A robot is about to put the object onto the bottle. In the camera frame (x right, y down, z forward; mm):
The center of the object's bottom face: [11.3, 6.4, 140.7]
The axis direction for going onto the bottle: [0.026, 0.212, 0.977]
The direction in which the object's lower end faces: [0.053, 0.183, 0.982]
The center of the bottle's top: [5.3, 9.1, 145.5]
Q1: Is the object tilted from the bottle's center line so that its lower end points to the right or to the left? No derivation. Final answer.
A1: Right
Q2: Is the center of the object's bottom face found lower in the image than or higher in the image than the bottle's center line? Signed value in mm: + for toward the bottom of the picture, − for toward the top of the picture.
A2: -1.6
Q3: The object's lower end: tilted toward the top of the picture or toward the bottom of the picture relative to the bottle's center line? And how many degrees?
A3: 2° up
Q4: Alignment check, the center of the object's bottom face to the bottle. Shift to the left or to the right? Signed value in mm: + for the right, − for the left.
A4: -6.1
